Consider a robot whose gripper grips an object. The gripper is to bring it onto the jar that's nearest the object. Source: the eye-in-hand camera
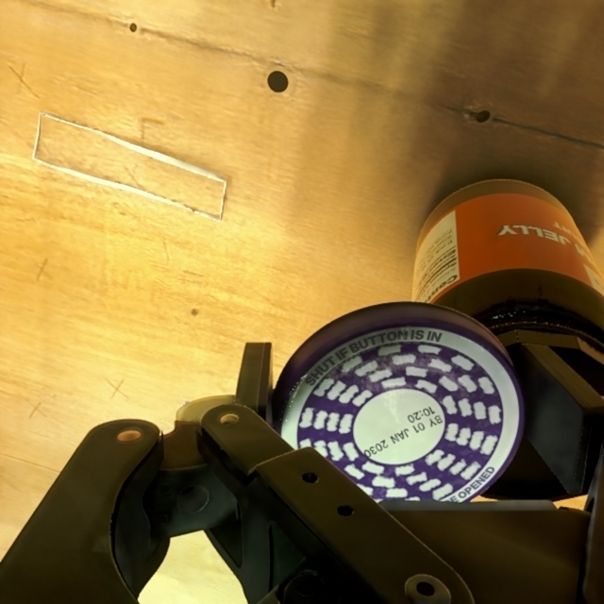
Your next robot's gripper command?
Tilt the object's tail end 14.2° left, pivoting on its leading end. Shift the object 35.9 mm right and 17.9 mm farther from the camera. Then push it straight on.
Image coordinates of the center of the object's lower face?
(394, 411)
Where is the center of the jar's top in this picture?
(527, 429)
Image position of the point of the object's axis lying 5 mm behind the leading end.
(397, 423)
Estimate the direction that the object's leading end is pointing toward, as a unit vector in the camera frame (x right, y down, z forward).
[-0.04, -0.43, 0.90]
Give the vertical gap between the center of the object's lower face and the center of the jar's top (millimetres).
14.0
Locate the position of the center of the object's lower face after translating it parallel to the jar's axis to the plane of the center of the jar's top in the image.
(397, 381)
